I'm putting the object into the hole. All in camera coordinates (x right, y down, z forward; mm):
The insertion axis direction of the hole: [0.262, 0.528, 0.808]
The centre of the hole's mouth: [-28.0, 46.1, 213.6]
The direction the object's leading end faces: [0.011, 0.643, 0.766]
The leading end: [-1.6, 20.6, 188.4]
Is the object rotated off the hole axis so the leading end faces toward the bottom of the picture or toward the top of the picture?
down
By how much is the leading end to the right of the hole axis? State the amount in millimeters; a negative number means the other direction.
35
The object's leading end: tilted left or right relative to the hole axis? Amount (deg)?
14.4 deg left
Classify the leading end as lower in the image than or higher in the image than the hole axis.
higher
